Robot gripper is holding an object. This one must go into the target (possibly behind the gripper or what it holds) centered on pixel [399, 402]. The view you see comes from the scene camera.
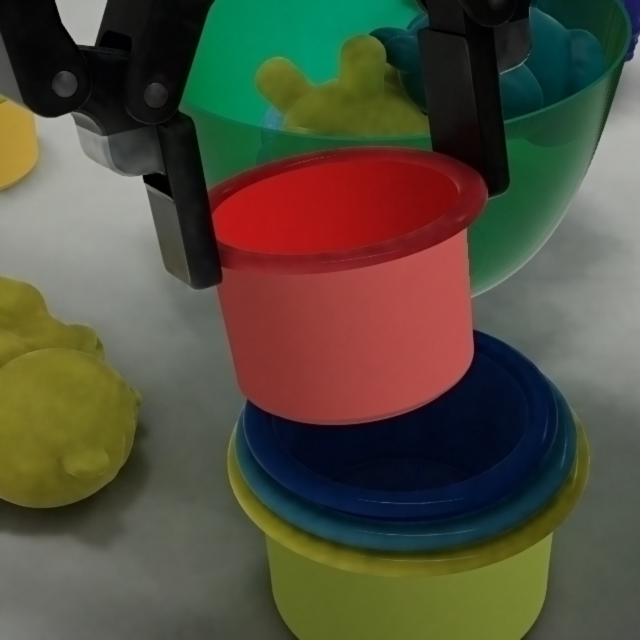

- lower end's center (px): (356, 370)
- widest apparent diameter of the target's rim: 262 px
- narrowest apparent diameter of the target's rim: 160 px
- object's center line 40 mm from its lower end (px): (334, 213)
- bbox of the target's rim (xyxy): [269, 328, 531, 489]
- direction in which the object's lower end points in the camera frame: [0.13, 0.89, 0.43]
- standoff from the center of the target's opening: 6.7 mm
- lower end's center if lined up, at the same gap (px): (399, 379)
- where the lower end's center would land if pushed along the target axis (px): (357, 392)
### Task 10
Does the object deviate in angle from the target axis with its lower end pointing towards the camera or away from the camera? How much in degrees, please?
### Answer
towards, 8.4°
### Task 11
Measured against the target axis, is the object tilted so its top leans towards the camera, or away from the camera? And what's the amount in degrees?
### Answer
away, 8.4°
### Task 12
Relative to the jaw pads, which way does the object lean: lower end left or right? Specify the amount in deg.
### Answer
right, 0.3°
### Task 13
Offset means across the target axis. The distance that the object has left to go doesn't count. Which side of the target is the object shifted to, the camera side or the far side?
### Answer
The far side, 4.2 mm.
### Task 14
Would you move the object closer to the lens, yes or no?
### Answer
Yes
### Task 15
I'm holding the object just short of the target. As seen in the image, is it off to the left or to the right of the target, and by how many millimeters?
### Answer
To the left, 10.0 mm
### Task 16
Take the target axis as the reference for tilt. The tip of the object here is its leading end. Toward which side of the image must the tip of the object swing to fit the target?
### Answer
Left
